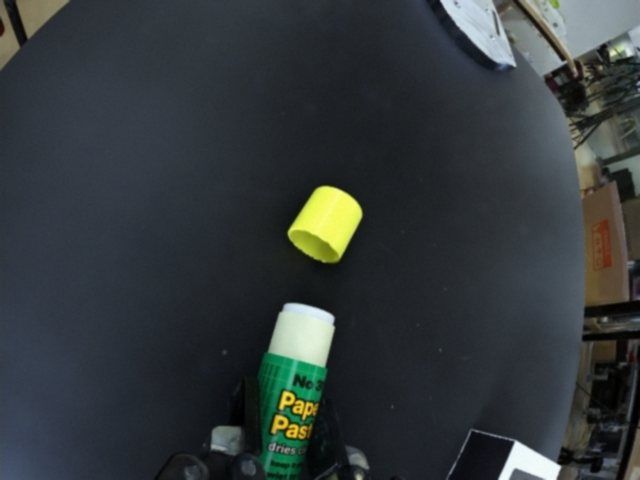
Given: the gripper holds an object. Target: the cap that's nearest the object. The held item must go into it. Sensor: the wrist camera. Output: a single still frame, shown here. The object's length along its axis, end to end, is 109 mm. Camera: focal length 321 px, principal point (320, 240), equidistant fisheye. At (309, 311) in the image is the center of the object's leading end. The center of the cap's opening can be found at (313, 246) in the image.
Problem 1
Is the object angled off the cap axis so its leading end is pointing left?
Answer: yes
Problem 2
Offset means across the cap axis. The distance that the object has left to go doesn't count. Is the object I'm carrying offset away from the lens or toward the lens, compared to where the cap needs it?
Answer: It's offset toward the lens.
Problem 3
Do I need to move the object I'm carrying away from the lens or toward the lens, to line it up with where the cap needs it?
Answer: I need to move it away from the lens.
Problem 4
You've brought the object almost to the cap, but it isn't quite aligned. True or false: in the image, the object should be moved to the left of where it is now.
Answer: True
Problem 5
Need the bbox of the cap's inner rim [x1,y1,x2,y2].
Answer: [289, 229, 337, 262]
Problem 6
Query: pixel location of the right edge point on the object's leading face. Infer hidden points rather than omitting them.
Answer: (334, 318)
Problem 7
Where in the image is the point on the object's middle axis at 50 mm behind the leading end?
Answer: (281, 413)
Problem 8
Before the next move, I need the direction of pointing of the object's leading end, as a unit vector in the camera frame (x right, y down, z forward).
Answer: [0.24, -0.88, 0.41]
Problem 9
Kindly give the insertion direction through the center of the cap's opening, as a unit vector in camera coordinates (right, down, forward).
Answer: [0.46, -0.79, 0.40]
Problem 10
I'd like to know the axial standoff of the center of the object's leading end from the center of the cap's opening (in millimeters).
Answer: 31 mm
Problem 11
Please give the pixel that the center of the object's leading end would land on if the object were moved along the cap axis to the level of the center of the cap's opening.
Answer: (338, 258)
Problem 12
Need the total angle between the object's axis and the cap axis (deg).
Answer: 14°
